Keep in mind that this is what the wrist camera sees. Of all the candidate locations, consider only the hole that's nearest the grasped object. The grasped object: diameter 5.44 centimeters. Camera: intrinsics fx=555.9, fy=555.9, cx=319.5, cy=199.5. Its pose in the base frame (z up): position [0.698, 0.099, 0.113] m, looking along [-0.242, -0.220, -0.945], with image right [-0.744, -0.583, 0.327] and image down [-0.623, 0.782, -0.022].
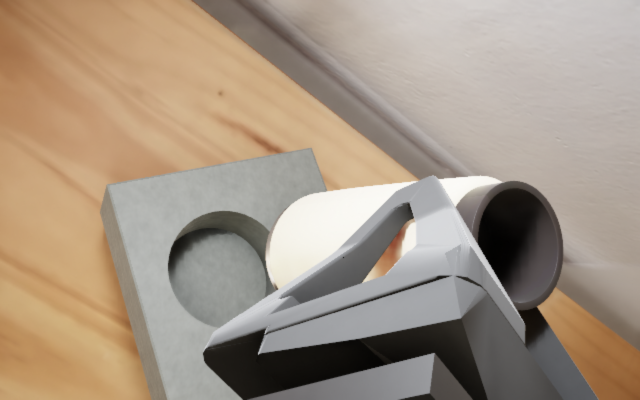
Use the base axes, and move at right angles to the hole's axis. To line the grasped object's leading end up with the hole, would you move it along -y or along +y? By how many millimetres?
+y, 15.8 mm
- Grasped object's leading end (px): (319, 254)
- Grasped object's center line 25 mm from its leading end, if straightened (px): (344, 239)
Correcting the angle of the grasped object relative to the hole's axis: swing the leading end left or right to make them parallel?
Right
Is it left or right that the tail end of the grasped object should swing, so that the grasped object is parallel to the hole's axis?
Left
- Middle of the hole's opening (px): (229, 267)
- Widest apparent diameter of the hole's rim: 120 px
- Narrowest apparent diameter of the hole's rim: 114 px
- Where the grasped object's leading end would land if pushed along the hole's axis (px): (289, 273)
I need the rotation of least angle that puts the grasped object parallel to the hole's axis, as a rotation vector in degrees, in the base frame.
[8, 10, 3]
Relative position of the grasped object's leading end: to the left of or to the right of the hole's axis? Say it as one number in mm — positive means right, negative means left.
31.0
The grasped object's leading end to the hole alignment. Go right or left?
Left
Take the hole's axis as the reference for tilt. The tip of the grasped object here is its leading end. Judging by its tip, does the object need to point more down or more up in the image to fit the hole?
down
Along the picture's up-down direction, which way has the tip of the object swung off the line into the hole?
Upward
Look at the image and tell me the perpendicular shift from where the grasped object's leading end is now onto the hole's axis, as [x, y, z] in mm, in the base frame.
[26.6, 15.8, 2.4]
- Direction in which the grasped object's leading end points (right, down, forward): [-0.48, 0.11, 0.87]
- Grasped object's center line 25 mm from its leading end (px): (348, 253)
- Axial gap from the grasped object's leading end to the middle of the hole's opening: 36.7 mm
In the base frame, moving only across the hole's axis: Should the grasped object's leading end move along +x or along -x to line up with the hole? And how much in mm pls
+x, 26.6 mm
